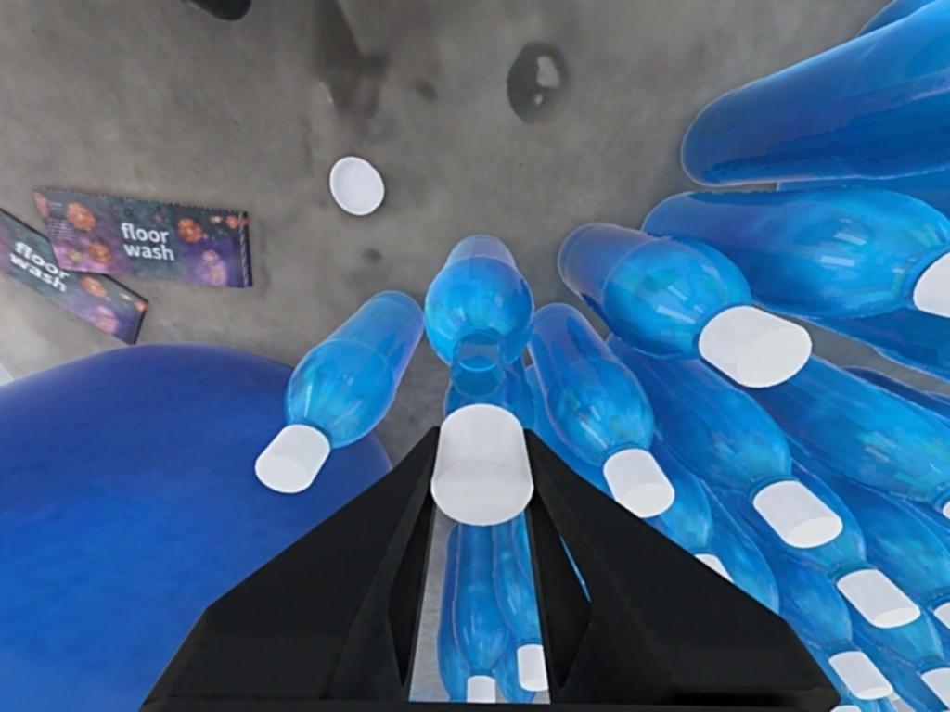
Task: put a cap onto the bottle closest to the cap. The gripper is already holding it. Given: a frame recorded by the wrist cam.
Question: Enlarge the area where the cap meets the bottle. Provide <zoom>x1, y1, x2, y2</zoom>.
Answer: <zoom>420, 320, 630, 530</zoom>
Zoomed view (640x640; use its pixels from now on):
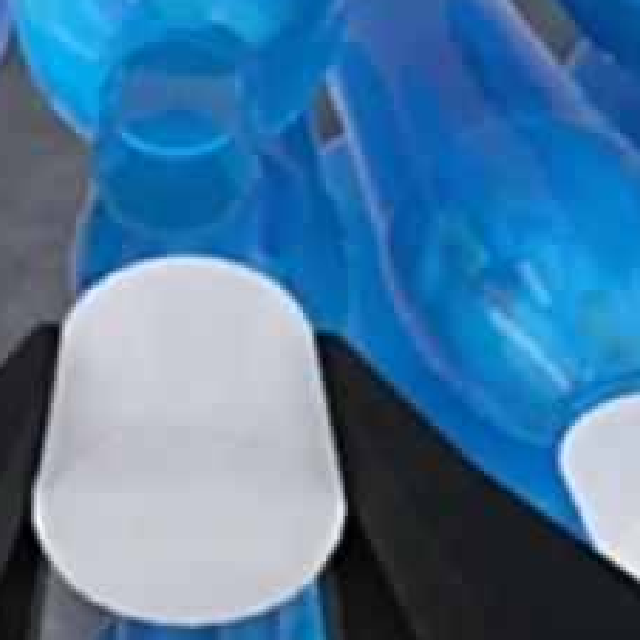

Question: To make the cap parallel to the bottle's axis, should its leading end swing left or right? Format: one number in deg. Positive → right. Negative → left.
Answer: 1

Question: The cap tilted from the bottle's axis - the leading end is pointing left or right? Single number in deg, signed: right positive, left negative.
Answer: -1

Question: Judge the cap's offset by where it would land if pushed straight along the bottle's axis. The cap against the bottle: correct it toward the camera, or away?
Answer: toward the camera

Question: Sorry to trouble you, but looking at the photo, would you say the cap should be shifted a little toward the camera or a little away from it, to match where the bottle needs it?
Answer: toward
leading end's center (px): (186, 360)
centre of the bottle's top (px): (174, 173)
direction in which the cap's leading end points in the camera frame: [0.01, -0.46, 0.89]
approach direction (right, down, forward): [0.02, -0.46, 0.89]
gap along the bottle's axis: 34.1 mm
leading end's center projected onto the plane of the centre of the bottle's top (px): (187, 205)
